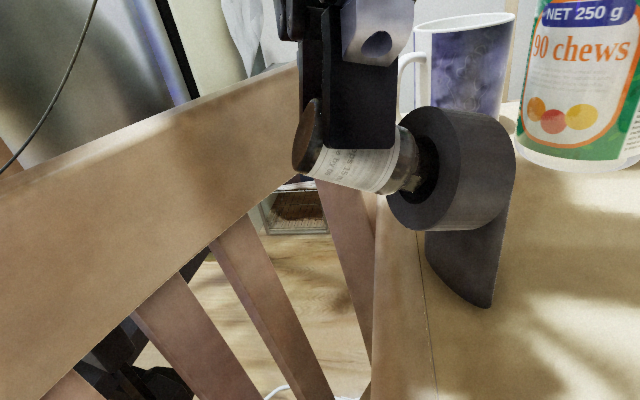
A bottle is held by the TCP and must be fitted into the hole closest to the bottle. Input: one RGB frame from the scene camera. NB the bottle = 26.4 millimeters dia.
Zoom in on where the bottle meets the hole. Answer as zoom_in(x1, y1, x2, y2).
zoom_in(240, 30, 510, 300)
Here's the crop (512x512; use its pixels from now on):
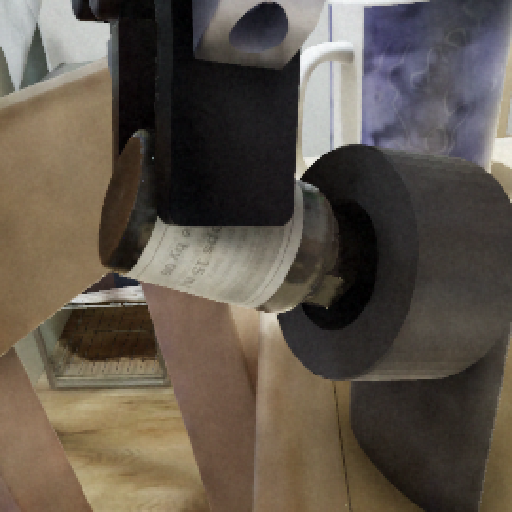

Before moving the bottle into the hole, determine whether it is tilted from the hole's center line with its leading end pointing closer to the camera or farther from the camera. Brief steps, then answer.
If it were straight, the bottle would be seen about 53° from end-on
It's seen about 56° from end-on
Its back end leans 56 - 53 = 3° farther from the camera, so its leading end points closer to the camera
=> closer

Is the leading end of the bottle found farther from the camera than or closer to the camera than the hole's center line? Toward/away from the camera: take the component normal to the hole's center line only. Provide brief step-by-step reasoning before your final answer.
Leading end at [331, 263], hole at [332, 264]
Gap along the axis ≈ 2.4 mm
Pushed straight in, it lands at [341, 264]
Its miss has a component of 9.4 px closer to the camera
Scale that way ≈ 3.05 px/mm
Offset = 9.4 / 3.05 = 3.1 mm
=> closer

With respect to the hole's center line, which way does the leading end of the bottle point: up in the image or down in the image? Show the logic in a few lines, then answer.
Leading end at [331, 263]
30 mm back along its center line: [199, 222]
If it were straight, that would be at [196, 256]
The difference has a component of 34.0 px up in the image
At about 5.44 px/mm, that's 34.0 / 5.44 = 6.2 mm
Its back end leans asin(6.2 / 30) = 12° that way, so its leading end points down in the image
=> down

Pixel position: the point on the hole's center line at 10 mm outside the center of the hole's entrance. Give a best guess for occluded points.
[291, 261]

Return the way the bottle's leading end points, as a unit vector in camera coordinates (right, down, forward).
[0.92, 0.22, 0.33]

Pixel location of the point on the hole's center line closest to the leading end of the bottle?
[322, 263]
